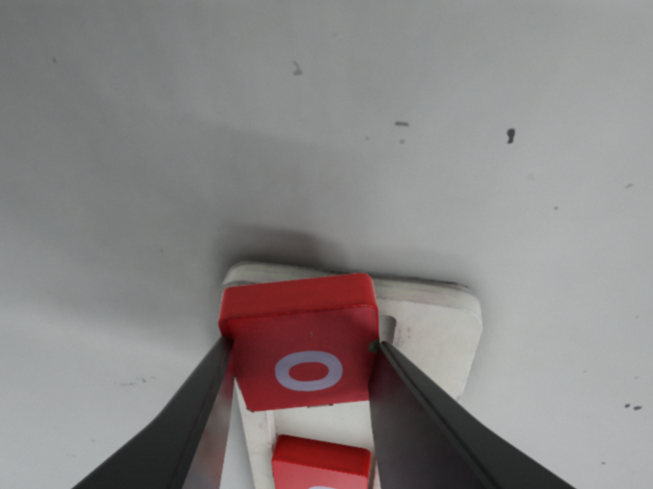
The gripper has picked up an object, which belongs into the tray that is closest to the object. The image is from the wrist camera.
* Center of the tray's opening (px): [323, 395]
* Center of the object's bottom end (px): [305, 331]
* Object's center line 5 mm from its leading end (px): [305, 348]
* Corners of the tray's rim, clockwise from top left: [251, 297], [398, 316], [376, 468], [271, 449]
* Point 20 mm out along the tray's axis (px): [308, 464]
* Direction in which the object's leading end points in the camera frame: [-0.04, -0.63, 0.78]
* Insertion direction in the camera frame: [0.19, -0.63, 0.76]
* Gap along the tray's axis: 5 mm
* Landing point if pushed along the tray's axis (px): [310, 313]
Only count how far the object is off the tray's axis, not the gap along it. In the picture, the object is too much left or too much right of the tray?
Too much left
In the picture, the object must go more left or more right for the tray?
More right
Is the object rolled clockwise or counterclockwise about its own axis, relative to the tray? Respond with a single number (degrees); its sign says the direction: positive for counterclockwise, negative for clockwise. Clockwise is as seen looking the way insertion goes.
6
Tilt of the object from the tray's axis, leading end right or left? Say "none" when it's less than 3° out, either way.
Left
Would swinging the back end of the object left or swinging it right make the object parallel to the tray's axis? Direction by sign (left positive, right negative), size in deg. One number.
13
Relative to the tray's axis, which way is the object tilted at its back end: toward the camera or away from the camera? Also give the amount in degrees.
Toward, 3°
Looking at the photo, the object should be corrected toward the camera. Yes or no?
No
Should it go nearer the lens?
No
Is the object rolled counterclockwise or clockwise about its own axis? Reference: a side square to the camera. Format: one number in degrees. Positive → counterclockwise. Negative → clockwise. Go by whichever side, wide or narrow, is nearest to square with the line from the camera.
6
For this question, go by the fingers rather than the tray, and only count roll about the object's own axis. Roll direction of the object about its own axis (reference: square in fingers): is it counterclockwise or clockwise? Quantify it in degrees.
Counterclockwise, 12°
